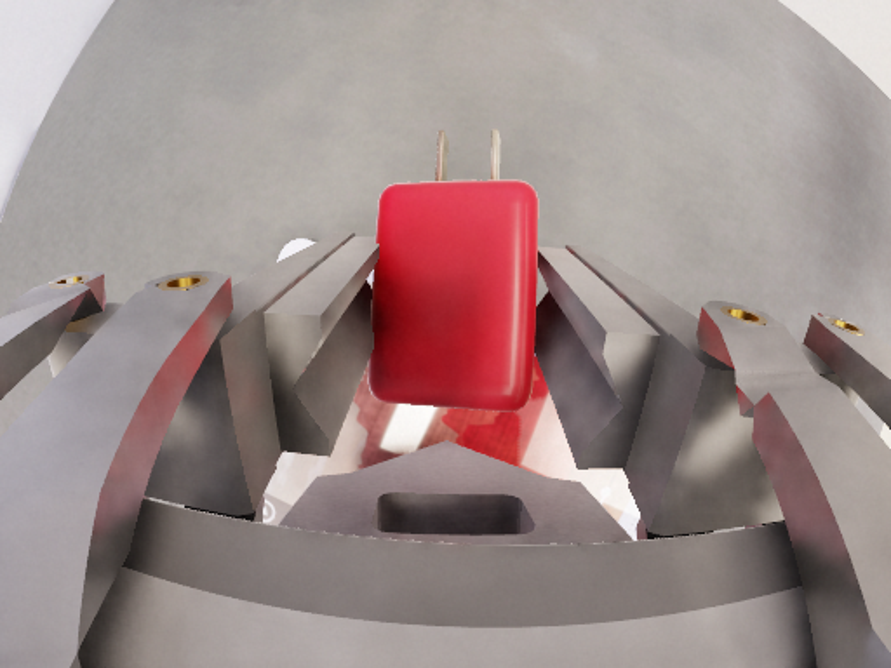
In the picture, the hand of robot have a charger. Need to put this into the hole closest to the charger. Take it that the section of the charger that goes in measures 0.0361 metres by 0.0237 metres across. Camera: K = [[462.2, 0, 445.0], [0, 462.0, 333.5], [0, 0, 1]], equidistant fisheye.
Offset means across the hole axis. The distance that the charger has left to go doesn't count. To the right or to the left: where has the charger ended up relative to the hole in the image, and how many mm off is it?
To the left, 0.8 mm

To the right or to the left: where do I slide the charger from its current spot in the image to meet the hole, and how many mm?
To the right, 0.8 mm

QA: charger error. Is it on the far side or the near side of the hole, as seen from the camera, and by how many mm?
Near side, 3.8 mm

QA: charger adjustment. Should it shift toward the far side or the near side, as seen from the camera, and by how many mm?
Far side, 3.8 mm
